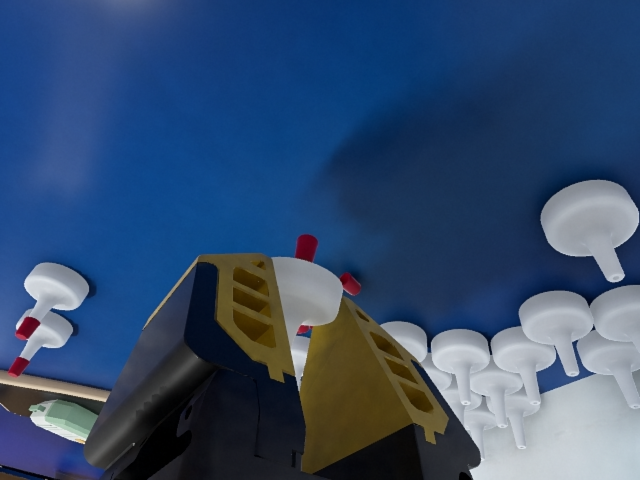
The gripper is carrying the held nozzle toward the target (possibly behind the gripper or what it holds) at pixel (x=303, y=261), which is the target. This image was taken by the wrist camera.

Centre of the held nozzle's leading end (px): (299, 279)
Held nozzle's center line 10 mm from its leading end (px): (292, 304)
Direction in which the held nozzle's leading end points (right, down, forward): [0.23, -0.83, 0.50]
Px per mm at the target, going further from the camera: 1.8
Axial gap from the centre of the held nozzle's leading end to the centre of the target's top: 7.1 mm
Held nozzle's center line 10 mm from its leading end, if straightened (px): (295, 301)
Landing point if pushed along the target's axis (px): (302, 265)
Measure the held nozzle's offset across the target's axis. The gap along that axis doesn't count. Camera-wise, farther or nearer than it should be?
Farther
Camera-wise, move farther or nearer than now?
Nearer
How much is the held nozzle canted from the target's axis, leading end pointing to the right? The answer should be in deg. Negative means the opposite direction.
4
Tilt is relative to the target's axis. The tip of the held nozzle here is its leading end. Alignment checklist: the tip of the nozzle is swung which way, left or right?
right
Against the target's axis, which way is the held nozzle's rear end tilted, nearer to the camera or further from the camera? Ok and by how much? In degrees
15° further
